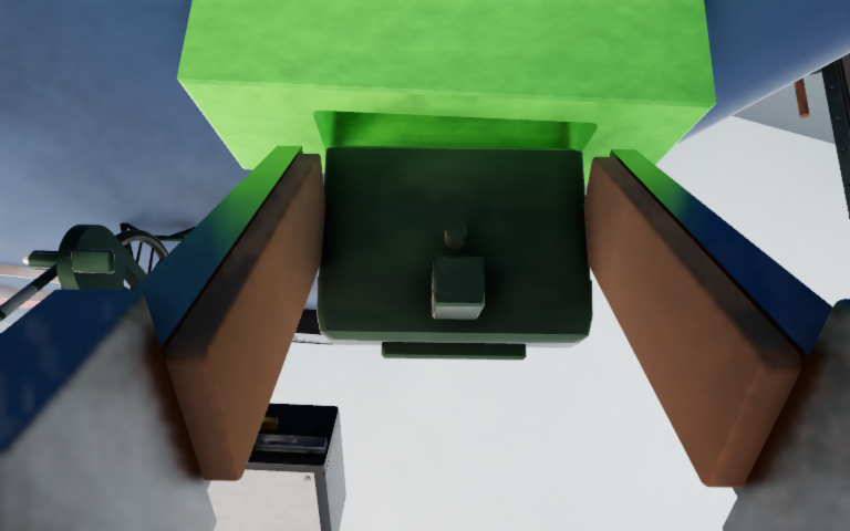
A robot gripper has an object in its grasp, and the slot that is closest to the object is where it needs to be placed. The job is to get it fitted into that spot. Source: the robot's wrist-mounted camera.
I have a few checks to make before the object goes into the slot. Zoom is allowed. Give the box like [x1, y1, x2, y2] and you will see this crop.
[270, 20, 770, 520]
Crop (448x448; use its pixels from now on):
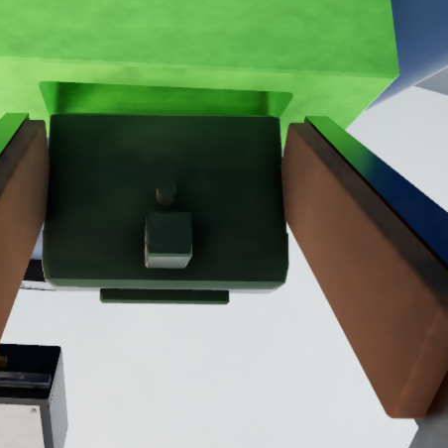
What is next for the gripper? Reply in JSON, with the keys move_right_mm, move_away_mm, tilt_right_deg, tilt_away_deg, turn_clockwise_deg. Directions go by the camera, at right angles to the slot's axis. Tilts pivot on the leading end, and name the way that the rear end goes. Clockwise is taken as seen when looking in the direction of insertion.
{"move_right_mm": -0.1, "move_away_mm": -0.2, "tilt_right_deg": -2, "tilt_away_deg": 1, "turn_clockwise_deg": 1}
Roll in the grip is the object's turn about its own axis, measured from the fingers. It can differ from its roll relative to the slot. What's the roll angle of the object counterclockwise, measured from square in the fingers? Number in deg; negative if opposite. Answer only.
0
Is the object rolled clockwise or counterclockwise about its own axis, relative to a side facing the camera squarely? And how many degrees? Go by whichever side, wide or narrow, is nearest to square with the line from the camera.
Clockwise, 3 deg
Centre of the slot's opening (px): (163, 110)
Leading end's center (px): (163, 129)
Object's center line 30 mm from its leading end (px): (163, 282)
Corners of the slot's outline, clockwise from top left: (36, 80), (296, 92), (268, 136), (53, 126)
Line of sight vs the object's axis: 62 deg
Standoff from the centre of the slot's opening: 4.0 mm
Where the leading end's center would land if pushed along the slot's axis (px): (163, 111)
